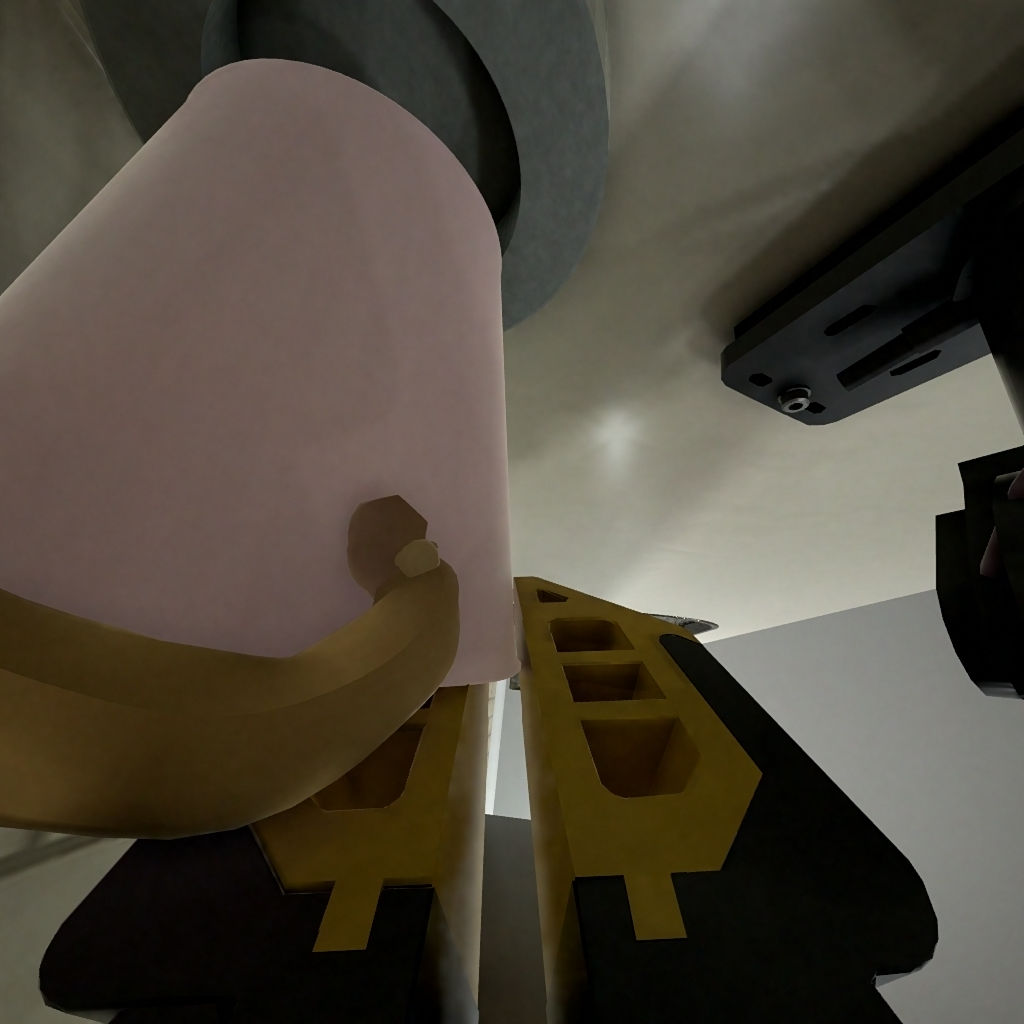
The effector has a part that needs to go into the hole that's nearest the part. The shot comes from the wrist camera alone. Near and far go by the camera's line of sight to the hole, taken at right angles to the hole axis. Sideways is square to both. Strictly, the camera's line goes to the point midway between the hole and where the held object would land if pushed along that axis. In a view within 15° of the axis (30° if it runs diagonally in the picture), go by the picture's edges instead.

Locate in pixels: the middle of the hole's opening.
x=374, y=179

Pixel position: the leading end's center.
x=358, y=242

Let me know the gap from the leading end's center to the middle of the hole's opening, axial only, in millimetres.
25.2

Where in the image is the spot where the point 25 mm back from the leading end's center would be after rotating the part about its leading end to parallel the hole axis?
x=331, y=321

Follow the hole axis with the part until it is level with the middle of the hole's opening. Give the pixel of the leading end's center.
x=380, y=176

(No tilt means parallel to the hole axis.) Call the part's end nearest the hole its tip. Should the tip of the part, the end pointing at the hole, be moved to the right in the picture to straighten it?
Yes

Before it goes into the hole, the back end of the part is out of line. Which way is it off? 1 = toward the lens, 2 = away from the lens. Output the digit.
2

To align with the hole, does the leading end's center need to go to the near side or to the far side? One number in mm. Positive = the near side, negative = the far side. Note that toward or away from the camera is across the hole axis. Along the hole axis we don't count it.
-1.8

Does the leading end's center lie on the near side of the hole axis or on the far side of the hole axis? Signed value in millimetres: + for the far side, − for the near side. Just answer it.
-1.8

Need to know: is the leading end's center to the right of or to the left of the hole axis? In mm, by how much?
1.1 mm right

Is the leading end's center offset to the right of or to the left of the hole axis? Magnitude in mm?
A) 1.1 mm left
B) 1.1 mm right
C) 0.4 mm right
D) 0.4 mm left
B
